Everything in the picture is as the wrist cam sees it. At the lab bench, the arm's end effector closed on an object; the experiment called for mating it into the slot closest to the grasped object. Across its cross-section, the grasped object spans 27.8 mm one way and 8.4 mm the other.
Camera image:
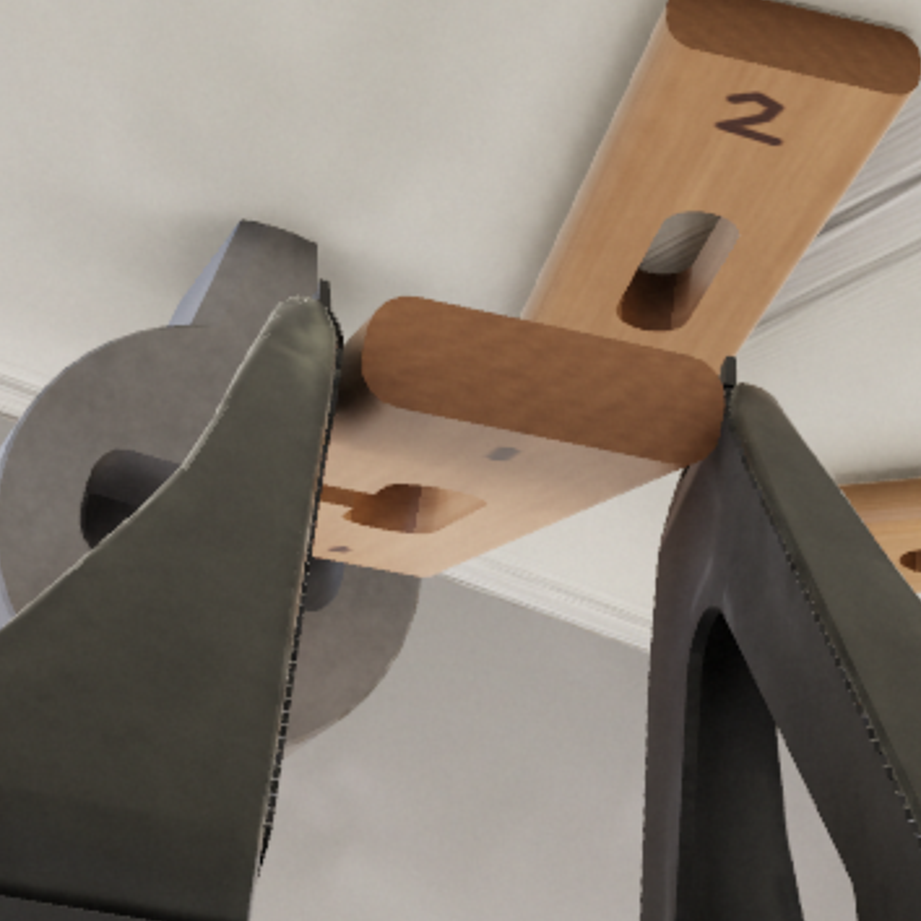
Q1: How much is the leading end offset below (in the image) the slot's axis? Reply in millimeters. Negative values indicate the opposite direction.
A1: 4.8
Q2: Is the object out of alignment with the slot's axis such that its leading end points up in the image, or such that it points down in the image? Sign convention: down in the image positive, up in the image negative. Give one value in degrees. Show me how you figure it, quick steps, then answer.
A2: Leading end at (334, 521)
50 mm back along its center line: (427, 459)
If it were straight, that would be at (517, 357)
The difference has a component of 110.1 px down in the image
At about 9.99 px/mm, that's 110.1 / 9.99 = 11.0 mm
Its tail end leans asin(11.0 / 50) = 13° that way, so its leading end points up in the image
So: -13
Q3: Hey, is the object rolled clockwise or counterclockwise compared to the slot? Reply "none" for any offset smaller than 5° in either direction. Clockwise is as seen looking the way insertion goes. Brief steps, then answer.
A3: Across its leading end, its midline runs from (327, 559) to (341, 485)
Matched to the slot, that would run from (325, 558) to (342, 485)
So it's rolled about 3° counterclockwise
So: none
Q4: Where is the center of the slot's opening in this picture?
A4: (217, 530)
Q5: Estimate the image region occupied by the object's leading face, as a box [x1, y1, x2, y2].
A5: [211, 466, 454, 576]
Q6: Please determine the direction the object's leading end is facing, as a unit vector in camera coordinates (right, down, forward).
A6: [-0.27, 0.27, 0.93]
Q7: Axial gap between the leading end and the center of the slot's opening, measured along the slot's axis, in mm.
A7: 21.4 mm
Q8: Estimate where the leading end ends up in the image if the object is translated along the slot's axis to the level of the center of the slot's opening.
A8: (272, 577)
